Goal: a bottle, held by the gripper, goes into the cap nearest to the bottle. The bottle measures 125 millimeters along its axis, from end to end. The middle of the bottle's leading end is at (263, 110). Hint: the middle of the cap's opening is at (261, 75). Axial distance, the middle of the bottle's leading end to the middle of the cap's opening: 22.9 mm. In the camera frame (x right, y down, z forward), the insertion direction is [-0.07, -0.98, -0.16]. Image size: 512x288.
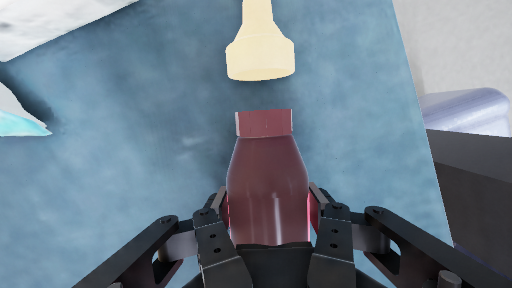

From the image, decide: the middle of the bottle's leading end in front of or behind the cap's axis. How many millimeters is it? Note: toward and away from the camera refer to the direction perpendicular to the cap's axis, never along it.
Can't tell exactly from this view: probably between 5.0 mm in front and 11.0 mm behind. A closer look or another angle would help.

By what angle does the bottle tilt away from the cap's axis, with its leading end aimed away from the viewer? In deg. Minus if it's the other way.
1.4
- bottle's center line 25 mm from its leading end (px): (265, 148)
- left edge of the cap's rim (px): (231, 77)
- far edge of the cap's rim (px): (261, 79)
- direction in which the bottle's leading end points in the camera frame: [-0.06, -0.99, -0.14]
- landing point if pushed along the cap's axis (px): (261, 74)
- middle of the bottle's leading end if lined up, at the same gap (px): (263, 110)
